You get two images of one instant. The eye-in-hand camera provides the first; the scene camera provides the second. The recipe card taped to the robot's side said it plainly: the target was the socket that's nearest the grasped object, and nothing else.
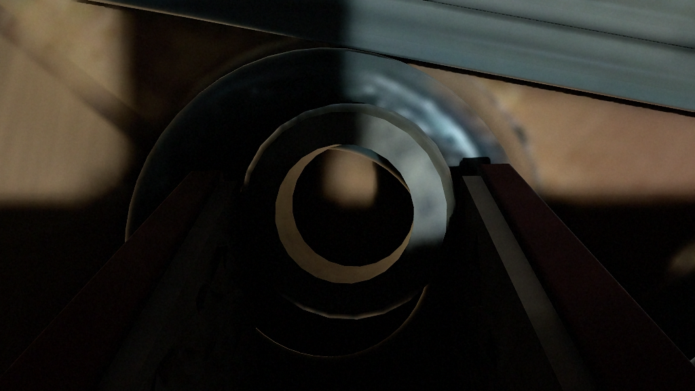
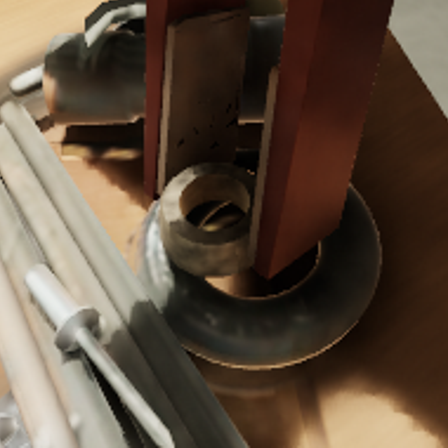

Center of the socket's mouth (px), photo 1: [320, 259]
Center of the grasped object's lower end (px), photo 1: [352, 205]
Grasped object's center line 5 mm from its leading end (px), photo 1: [347, 210]
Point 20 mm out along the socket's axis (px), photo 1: [291, 294]
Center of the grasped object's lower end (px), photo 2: [215, 227]
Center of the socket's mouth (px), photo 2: [254, 228]
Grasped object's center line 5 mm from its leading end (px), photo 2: [214, 211]
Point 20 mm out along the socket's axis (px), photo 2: [247, 163]
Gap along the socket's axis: 3.8 mm
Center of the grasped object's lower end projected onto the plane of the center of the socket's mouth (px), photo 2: [217, 238]
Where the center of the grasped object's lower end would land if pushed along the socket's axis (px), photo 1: [355, 203]
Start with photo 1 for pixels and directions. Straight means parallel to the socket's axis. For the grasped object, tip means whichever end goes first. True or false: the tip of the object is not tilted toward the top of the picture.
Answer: False
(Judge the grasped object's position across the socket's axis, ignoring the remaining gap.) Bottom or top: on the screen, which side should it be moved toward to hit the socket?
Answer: bottom
